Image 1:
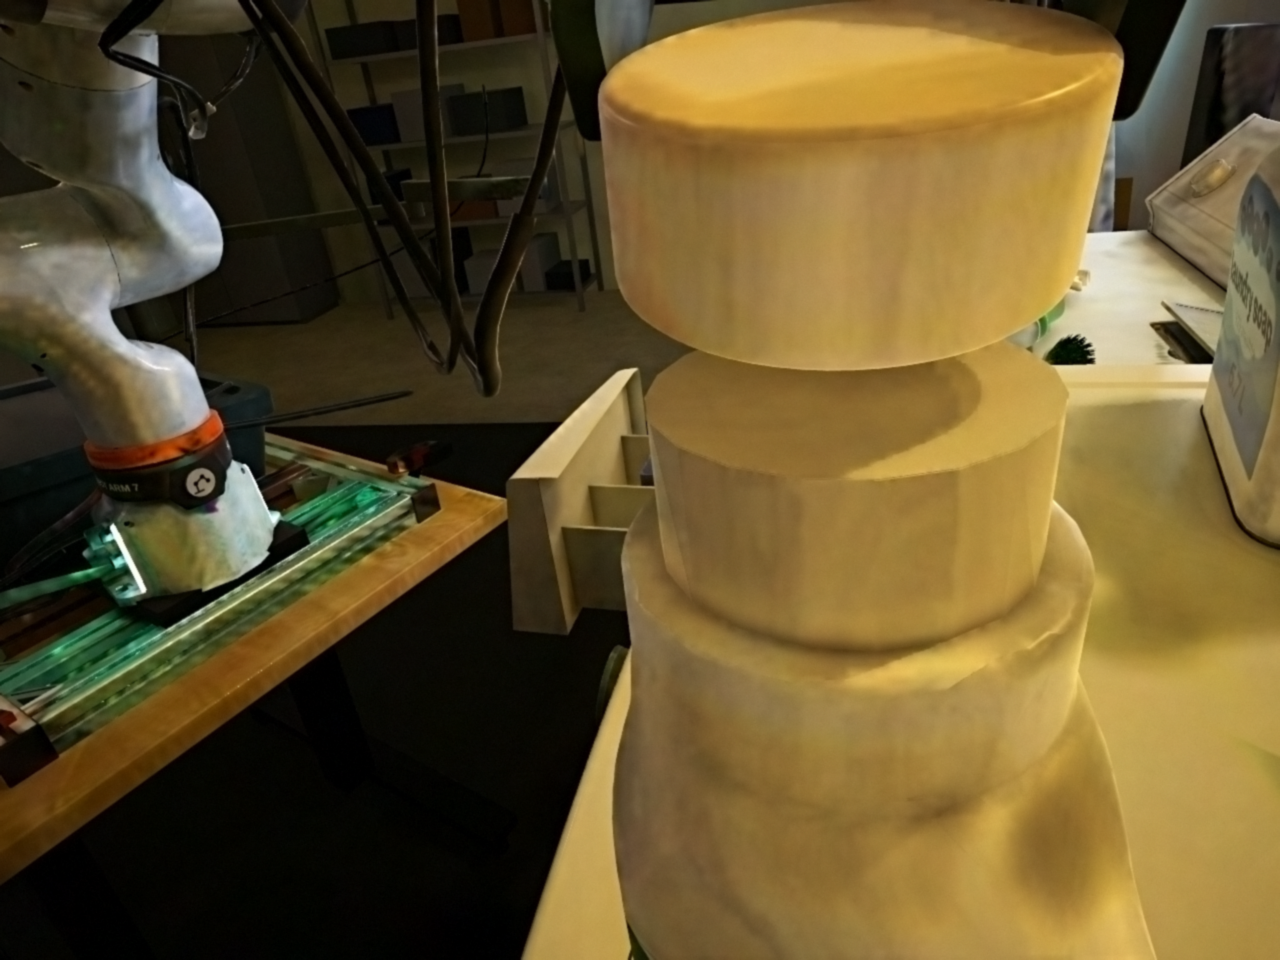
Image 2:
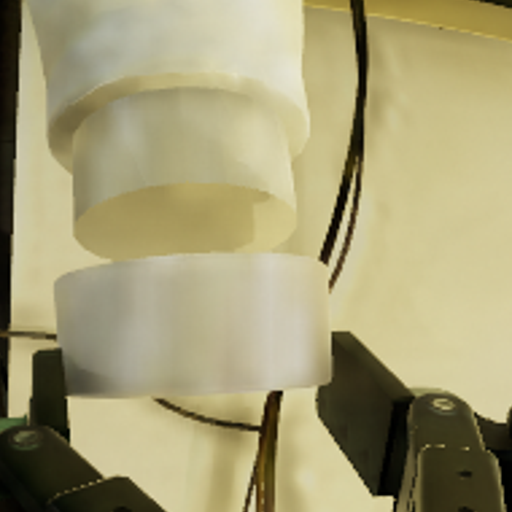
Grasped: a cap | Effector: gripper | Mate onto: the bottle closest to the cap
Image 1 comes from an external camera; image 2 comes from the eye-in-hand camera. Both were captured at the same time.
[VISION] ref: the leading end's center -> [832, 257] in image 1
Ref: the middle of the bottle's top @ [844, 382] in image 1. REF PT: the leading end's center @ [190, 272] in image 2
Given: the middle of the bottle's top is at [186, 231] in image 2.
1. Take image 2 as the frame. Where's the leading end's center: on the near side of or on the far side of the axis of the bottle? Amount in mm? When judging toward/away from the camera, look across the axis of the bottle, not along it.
near side, 11 mm
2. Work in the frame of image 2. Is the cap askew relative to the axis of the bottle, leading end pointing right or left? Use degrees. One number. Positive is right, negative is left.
-0.4
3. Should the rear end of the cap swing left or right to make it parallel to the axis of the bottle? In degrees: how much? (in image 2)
left, 0.4°
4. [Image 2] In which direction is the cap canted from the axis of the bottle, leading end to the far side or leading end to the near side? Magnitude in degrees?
near side, 11.5°
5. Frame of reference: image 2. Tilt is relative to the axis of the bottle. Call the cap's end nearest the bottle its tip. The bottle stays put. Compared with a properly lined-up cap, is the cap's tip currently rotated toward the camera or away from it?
The tip is rotated 11.5° toward the camera.
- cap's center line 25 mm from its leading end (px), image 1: [842, 64]
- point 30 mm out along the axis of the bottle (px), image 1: [847, 150]
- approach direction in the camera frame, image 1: [0.11, 0.87, 0.47]
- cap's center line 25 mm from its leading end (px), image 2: [196, 383]
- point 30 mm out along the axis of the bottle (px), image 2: [193, 350]
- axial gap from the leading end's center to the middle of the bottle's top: 14 mm
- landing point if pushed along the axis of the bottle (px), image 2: [186, 213]
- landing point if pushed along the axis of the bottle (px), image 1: [832, 354]
